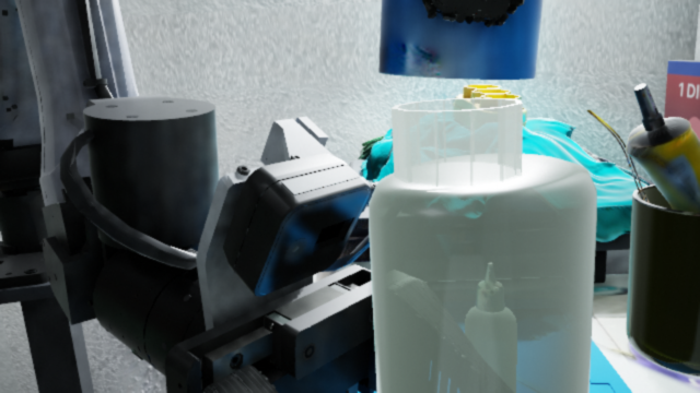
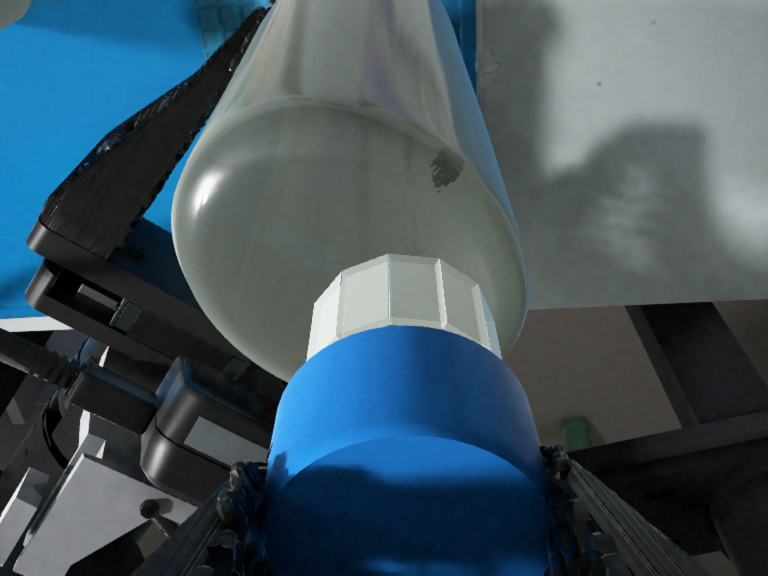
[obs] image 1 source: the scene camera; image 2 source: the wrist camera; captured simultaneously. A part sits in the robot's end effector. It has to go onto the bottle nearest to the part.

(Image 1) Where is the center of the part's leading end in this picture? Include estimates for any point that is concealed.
(455, 74)
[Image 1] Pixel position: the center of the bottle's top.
(456, 104)
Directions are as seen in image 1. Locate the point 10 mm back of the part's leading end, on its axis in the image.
(458, 32)
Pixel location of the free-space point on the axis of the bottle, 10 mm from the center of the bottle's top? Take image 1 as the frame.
(455, 63)
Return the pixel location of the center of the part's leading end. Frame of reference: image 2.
(403, 434)
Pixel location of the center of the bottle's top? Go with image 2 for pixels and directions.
(404, 400)
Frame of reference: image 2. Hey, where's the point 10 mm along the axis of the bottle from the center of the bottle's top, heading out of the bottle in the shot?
(405, 447)
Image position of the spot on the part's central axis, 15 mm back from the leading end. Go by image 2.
(407, 509)
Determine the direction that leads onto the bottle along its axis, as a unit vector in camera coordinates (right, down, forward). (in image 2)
[0.00, -0.56, 0.83]
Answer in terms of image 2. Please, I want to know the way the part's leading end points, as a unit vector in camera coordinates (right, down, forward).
[-0.01, -0.49, 0.87]
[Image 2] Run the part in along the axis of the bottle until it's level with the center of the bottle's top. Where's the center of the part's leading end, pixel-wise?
(402, 400)
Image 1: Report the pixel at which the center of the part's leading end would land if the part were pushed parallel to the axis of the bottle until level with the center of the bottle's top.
(455, 104)
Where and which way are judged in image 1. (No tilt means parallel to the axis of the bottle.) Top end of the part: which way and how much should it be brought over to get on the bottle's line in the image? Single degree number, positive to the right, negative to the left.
-5°
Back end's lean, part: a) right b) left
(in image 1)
a
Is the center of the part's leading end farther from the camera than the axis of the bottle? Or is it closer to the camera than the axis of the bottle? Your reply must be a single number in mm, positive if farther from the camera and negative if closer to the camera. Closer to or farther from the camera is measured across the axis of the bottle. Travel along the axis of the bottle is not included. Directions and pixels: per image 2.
0
